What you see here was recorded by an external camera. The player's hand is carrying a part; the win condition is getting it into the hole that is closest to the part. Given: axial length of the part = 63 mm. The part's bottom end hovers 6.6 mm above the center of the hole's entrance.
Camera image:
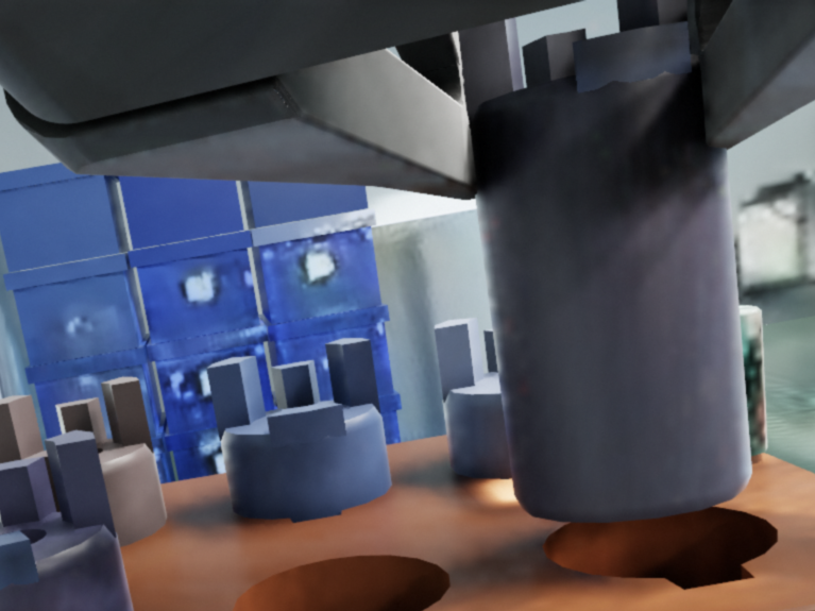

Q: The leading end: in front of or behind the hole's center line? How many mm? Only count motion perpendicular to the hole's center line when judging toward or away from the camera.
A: 1 mm behind

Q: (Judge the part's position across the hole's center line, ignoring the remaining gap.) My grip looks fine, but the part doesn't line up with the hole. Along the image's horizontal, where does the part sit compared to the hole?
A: To the left of it.

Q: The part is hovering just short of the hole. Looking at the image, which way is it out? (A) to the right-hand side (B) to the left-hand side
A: B

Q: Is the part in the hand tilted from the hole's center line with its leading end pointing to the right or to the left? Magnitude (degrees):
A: 1 degree right

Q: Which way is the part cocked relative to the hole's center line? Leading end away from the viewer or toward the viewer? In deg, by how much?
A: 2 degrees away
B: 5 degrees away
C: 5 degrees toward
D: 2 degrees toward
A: D

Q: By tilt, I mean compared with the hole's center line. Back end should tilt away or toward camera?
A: toward
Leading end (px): (630,493)
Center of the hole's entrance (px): (665,542)
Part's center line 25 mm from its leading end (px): (610,303)
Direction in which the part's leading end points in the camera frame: [0.18, 0.96, 0.22]
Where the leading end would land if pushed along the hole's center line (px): (634,540)
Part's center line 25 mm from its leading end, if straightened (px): (615,303)
